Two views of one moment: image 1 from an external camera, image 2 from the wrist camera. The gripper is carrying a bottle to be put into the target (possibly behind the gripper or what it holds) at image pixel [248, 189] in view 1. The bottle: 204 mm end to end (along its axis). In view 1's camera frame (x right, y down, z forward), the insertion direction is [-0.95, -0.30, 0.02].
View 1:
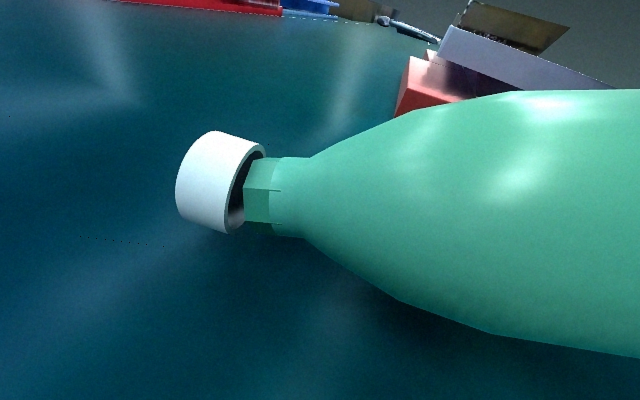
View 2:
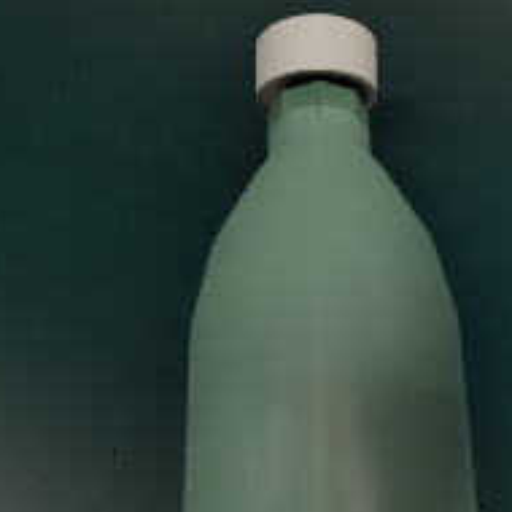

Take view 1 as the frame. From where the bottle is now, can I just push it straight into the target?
No. Tilt the bottle's rear end 12° toward the bottom of the picture and 11° to the far side, pivoting on its leading end. Then slide it straight in.
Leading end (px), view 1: (261, 194)
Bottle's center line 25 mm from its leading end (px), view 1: (337, 200)
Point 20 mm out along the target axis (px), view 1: (306, 208)
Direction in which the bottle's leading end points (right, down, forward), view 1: [-0.98, -0.08, 0.20]
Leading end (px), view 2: (318, 116)
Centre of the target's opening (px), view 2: (316, 98)
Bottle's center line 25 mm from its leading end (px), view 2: (320, 196)
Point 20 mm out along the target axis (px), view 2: (317, 173)
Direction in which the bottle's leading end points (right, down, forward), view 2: [-0.02, -0.89, 0.46]
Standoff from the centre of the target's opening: 5 mm
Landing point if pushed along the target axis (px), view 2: (317, 98)
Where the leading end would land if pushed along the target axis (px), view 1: (248, 190)
